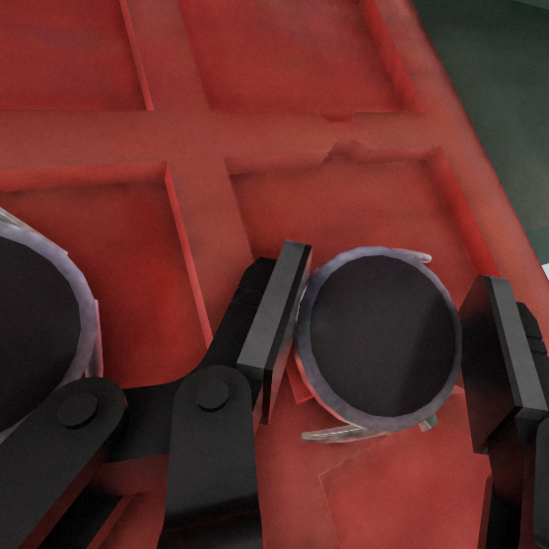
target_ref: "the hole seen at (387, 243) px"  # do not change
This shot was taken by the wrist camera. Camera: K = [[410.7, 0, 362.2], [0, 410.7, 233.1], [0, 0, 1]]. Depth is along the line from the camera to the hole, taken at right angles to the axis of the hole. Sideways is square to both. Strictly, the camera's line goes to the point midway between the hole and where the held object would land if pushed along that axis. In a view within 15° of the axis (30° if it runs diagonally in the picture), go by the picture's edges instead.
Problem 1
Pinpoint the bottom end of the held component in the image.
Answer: (371, 336)
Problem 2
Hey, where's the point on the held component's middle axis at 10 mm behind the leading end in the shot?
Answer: (386, 330)
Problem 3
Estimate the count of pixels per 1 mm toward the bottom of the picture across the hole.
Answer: 3.0
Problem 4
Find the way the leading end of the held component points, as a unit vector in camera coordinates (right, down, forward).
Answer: [-0.36, 0.37, 0.86]
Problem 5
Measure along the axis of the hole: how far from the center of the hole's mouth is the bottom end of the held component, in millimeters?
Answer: 7.7 mm
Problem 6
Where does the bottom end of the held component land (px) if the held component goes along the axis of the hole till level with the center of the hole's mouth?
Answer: (358, 342)
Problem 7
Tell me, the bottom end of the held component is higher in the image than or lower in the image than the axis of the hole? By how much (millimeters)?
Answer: Lower, 21.7 mm
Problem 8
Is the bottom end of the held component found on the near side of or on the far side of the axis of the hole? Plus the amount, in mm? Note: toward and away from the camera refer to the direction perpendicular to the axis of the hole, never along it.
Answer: Near side, 27.9 mm
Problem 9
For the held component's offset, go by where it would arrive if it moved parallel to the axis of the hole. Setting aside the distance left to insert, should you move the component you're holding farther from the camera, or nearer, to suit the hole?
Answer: Farther
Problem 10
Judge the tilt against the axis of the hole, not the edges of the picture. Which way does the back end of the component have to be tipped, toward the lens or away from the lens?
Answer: Away from the lens
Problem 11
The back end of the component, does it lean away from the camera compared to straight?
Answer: No
